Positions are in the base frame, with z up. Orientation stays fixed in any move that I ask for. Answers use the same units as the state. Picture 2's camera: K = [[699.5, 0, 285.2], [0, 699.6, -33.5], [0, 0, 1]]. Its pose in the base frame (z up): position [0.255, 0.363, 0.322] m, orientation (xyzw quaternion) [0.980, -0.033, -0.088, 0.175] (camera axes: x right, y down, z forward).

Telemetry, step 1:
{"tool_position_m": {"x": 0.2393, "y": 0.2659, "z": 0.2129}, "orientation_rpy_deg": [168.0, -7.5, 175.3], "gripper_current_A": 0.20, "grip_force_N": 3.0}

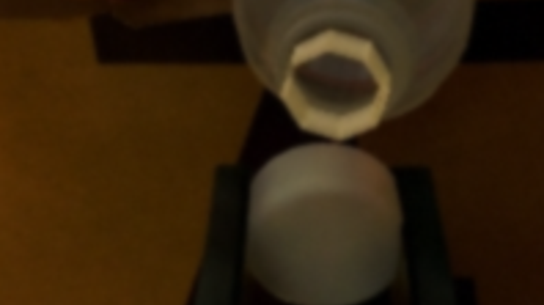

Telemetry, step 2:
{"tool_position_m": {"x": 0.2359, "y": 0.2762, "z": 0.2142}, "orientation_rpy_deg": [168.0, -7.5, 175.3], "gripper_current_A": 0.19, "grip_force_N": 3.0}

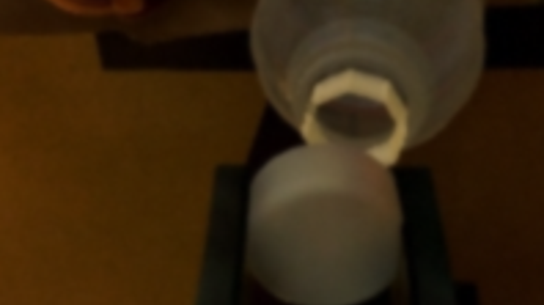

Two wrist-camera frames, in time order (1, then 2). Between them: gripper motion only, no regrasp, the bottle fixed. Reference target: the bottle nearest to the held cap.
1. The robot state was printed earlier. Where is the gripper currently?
{"x": 0.2359, "y": 0.2762, "z": 0.2142}
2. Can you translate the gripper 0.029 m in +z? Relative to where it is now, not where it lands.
{"x": 0.0000, "y": 0.0000, "z": 0.0290}
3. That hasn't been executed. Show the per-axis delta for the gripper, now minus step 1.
{"x": -0.0034, "y": 0.0103, "z": 0.0013}
